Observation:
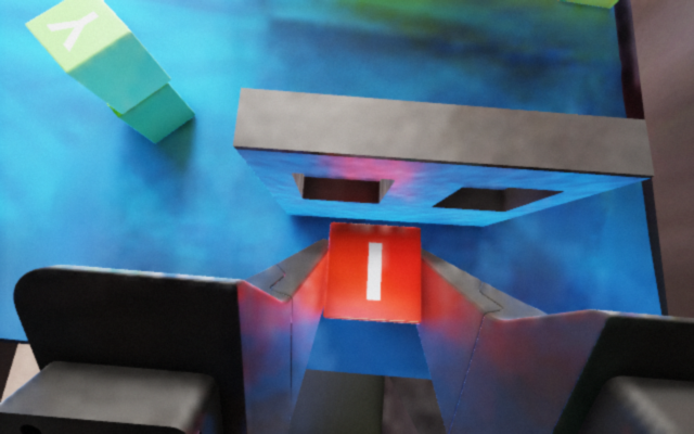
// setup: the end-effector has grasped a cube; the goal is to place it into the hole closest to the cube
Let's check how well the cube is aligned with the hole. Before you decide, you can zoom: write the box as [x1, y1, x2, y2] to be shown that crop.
[230, 100, 540, 410]
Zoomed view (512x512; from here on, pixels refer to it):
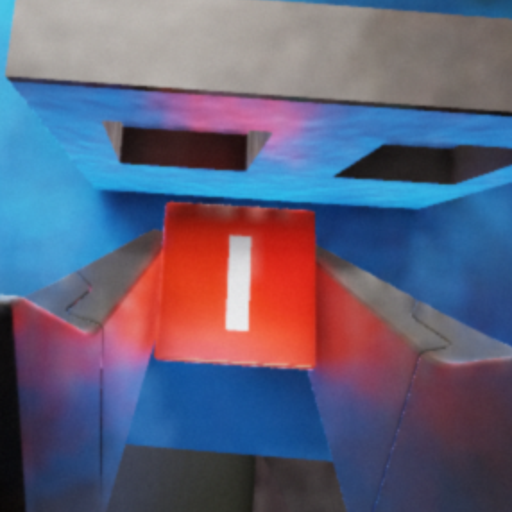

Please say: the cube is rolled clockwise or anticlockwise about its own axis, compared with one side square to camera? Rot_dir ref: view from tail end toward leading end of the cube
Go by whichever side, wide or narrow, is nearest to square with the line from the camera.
Clockwise

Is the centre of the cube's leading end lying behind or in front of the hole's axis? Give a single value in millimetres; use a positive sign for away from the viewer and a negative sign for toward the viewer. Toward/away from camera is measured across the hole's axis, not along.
0.4

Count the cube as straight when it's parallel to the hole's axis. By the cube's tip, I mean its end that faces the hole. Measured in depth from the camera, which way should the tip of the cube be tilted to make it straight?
Toward the camera

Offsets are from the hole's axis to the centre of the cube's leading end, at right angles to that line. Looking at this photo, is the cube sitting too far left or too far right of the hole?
It's sitting too far right.

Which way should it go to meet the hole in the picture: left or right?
Left

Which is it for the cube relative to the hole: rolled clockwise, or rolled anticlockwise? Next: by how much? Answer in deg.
2 degrees anticlockwise
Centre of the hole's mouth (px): [185, 150]
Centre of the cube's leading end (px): [233, 218]
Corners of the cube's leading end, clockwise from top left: [165, 200], [316, 210], [284, 231], [170, 224]
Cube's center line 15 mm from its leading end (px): [230, 285]
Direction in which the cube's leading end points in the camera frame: [0.06, -0.97, 0.23]
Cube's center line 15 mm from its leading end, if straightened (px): [231, 285]
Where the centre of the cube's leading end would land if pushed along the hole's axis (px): [235, 152]
